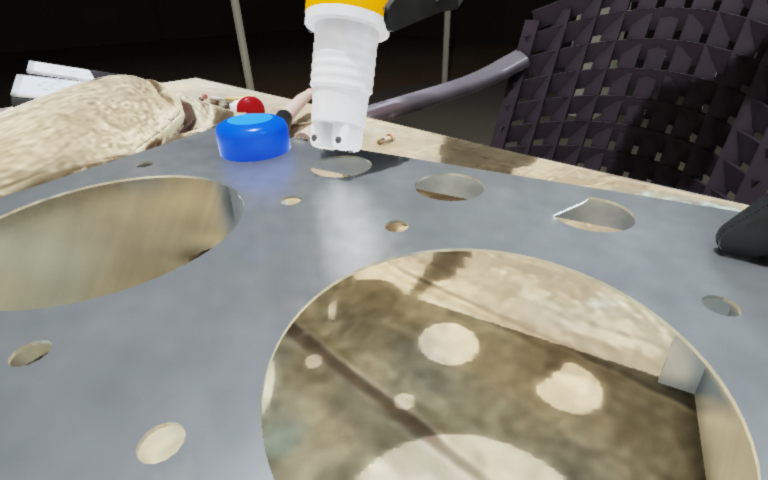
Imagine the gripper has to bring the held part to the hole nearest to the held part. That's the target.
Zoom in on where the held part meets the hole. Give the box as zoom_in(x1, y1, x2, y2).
zoom_in(190, 0, 480, 290)
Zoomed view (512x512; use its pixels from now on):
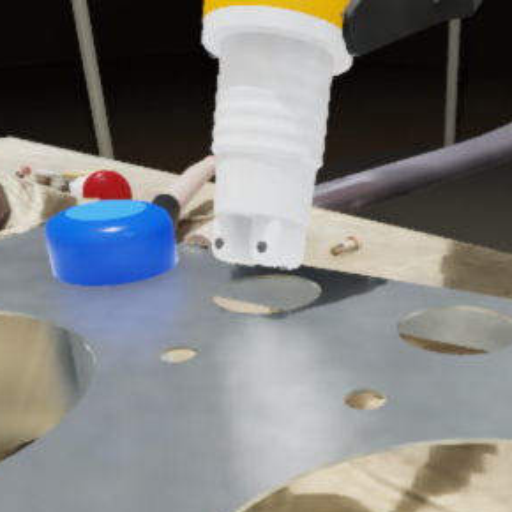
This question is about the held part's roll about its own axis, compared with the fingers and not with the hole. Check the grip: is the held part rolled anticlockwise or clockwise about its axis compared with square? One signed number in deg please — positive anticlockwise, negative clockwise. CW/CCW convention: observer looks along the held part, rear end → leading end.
-2
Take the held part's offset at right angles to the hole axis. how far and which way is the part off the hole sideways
1.6 mm left
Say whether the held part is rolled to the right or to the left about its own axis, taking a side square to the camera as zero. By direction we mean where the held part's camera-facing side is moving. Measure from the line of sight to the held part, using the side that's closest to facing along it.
Left
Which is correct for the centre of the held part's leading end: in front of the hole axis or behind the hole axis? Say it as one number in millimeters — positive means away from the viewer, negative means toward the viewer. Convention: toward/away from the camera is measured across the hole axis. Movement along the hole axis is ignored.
-6.2
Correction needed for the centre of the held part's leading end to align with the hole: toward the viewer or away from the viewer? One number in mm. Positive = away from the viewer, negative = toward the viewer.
+6.2
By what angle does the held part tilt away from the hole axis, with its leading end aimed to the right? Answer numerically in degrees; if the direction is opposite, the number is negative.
-11
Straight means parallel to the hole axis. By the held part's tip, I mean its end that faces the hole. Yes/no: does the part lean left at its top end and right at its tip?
no
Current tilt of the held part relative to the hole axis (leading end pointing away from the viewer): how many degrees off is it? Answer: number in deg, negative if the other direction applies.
-20
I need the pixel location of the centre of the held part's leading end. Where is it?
[256, 266]
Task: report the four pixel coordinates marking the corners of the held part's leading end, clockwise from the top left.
[208, 260], [271, 266], [303, 272], [243, 266]
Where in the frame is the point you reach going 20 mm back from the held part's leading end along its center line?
[267, 156]
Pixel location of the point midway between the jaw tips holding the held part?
[273, 33]
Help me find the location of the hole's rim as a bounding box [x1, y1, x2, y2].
[212, 274, 320, 313]
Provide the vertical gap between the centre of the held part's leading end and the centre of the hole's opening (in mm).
7.7 mm
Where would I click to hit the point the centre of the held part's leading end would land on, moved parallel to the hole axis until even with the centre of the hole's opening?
[260, 304]
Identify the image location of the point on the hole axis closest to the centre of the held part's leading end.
[264, 255]
